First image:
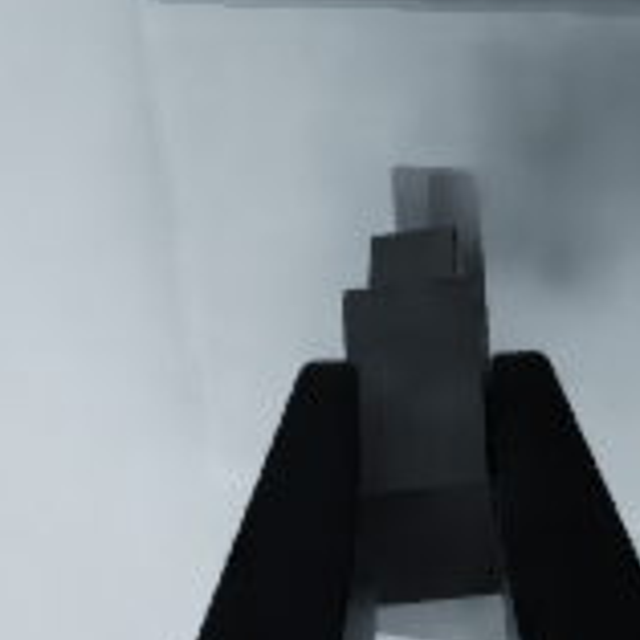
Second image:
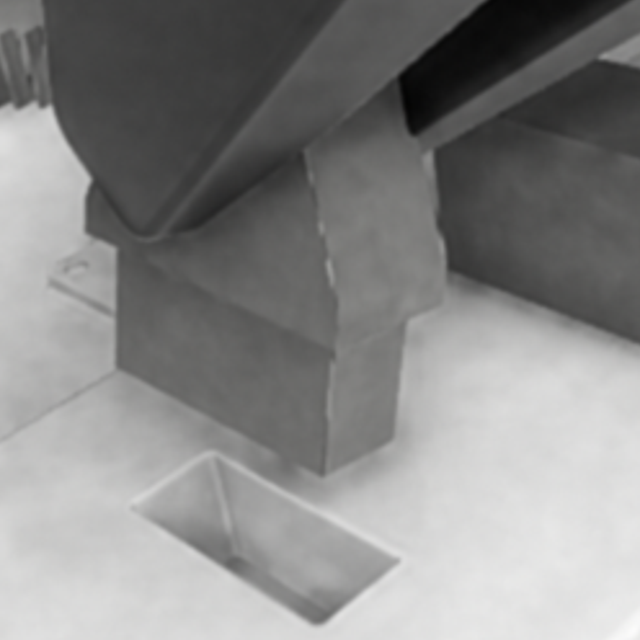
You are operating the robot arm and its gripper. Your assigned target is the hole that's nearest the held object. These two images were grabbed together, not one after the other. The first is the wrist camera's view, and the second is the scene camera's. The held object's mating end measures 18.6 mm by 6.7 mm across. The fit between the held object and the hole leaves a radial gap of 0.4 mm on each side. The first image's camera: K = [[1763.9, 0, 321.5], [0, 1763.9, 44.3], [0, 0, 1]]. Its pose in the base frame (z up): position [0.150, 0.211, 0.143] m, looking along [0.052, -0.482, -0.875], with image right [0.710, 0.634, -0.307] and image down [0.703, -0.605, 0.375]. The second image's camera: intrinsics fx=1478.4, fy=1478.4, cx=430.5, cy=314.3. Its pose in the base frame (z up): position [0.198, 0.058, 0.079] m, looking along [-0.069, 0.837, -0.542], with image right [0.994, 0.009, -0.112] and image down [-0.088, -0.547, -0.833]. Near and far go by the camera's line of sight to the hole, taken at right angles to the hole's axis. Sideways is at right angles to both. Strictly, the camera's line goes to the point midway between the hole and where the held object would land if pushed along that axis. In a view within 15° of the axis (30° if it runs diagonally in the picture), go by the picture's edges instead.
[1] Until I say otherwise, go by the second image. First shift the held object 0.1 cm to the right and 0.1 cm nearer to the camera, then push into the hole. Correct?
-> Not yet. That move goes the wrong way. Swing the held object's back end 14° to the left and 5° nearer to the camera, pivoting on its leading end. Twist it 5° clockwise, as seen from its back end. Shift the held object 0.1 cm to the left and 0.1 cm nearer to the camera. Then guide it straight in.
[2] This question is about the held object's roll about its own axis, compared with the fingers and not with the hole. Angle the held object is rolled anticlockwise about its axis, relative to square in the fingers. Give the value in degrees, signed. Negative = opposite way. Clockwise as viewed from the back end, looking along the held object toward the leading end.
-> 6
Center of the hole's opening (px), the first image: [441, 270]
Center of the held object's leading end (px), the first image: [431, 327]
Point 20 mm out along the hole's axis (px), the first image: [376, 398]
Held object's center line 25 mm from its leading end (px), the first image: [432, 538]
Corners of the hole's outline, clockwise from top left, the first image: [390, 165], [477, 169], [491, 372], [407, 364]
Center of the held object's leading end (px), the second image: [250, 402]
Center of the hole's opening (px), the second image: [259, 530]
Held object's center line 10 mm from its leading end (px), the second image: [259, 259]
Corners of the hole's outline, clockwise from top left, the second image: [127, 504], [210, 448], [403, 558], [317, 626]
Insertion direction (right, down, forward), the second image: [0.11, 0.83, 0.54]
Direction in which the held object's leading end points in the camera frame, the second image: [-0.11, 0.90, 0.42]
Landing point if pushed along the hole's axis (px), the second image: [275, 516]
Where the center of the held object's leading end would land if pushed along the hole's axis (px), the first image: [459, 269]
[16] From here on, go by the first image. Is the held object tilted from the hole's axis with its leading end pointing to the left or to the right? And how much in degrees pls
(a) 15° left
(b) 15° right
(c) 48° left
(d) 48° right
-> a
